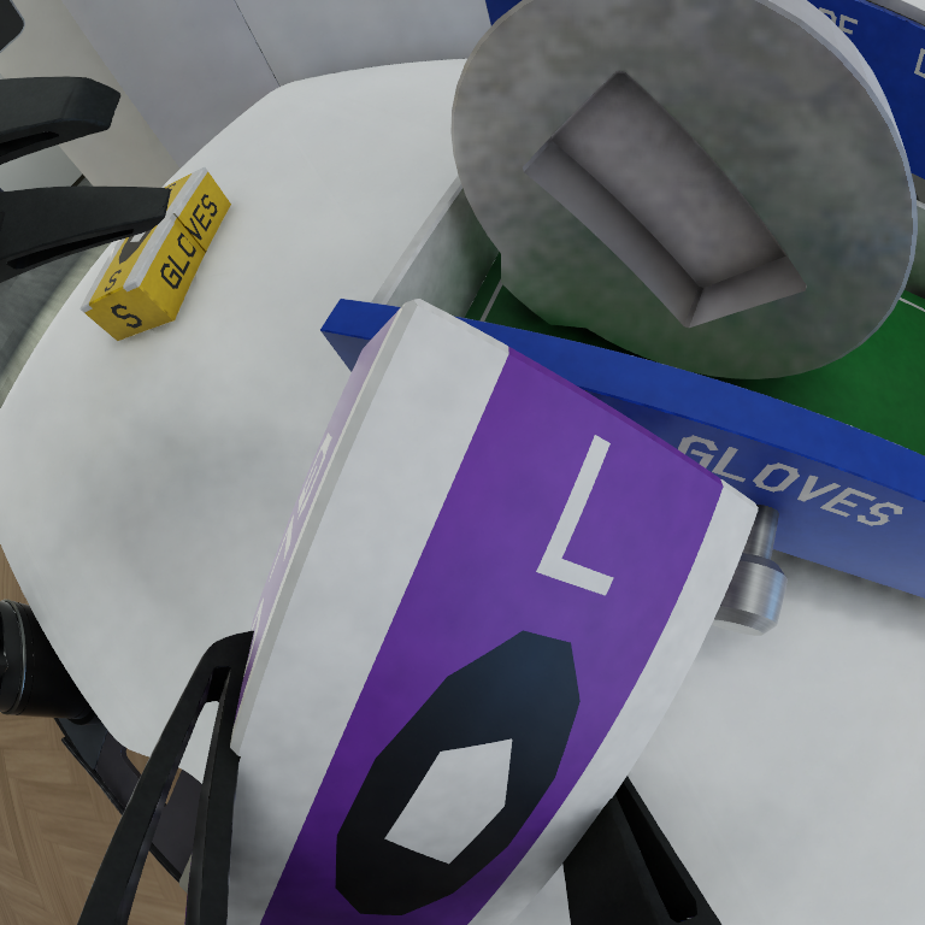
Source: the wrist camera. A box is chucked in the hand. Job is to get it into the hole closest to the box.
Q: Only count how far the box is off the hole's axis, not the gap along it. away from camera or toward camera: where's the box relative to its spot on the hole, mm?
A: toward camera, 4 mm
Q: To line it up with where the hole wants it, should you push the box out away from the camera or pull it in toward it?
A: Push out
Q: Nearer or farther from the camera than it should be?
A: nearer
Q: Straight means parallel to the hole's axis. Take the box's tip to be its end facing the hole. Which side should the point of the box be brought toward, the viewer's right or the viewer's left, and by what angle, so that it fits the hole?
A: The viewer's right, 6°
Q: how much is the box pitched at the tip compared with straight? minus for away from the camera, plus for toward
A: +13°
